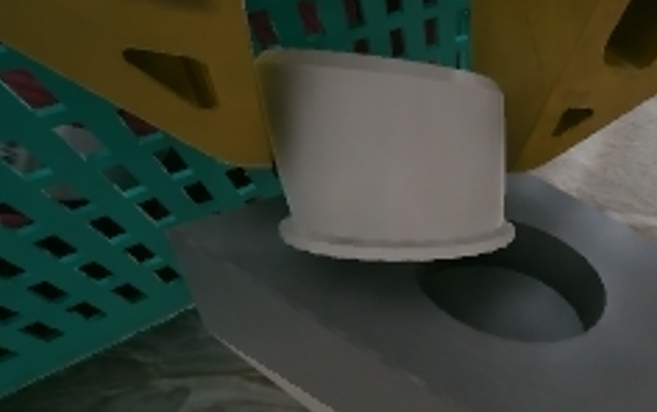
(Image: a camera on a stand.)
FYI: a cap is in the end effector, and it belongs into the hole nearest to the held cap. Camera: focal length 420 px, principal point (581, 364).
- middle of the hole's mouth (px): (515, 272)
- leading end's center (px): (407, 231)
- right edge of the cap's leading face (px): (514, 235)
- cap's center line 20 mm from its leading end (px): (389, 77)
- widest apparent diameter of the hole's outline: 202 px
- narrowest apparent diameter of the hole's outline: 116 px
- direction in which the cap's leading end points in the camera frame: [-0.08, 0.87, 0.48]
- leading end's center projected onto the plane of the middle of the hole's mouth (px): (406, 265)

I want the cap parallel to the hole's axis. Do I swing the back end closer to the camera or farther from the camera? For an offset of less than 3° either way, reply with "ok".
closer

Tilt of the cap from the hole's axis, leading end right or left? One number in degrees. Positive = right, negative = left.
11.5

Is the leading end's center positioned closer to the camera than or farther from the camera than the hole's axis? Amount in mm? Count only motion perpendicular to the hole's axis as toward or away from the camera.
closer, 5 mm

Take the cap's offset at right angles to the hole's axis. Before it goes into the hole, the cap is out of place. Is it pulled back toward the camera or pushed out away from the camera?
Pulled back
